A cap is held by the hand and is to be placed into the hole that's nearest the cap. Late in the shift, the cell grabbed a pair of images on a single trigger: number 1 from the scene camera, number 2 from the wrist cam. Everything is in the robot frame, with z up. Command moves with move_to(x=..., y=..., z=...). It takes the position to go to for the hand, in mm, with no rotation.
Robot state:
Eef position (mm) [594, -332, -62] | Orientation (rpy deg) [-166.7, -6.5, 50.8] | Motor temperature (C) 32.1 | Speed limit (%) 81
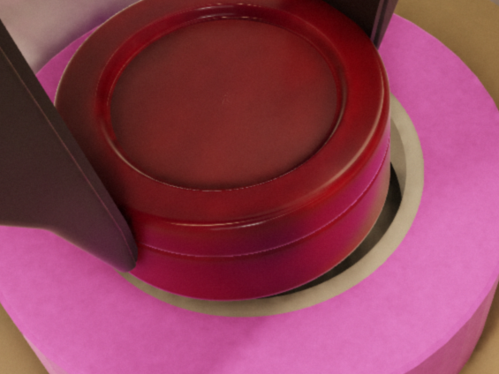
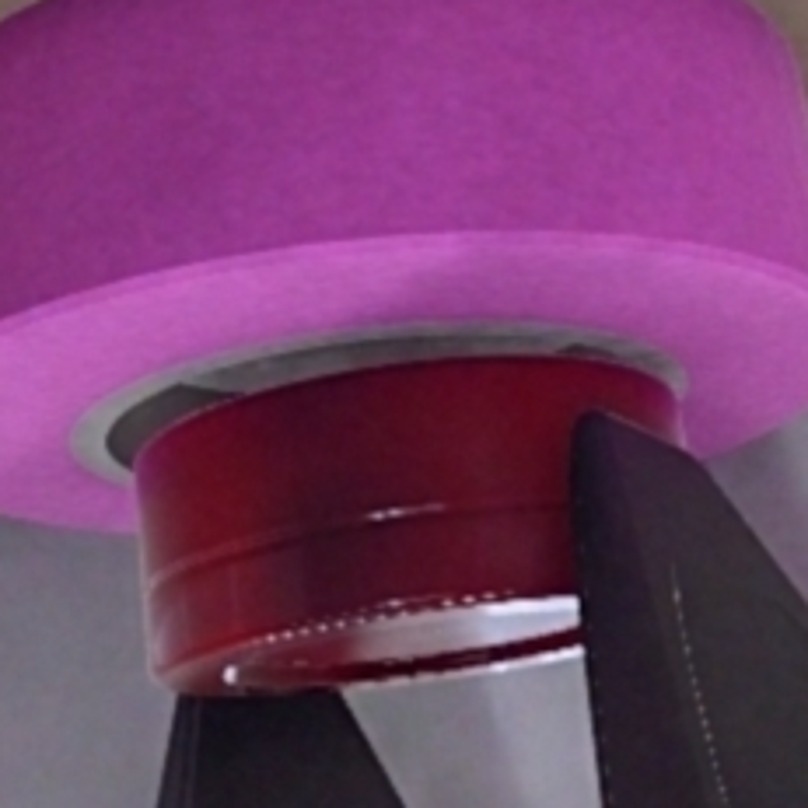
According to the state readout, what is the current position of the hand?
[594, -332, -62]

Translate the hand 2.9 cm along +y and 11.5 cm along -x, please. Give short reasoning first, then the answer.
Now at [594, -332, -62]
Move by [-115, 29, 0]
x: 594 - 115 = 479
y: -332 + 29 = -303
z: -62 + 0 = -62
Final answer: move_to(x=479, y=-303, z=-62)

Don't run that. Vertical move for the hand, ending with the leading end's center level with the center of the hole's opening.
move_to(x=594, y=-332, z=-64)
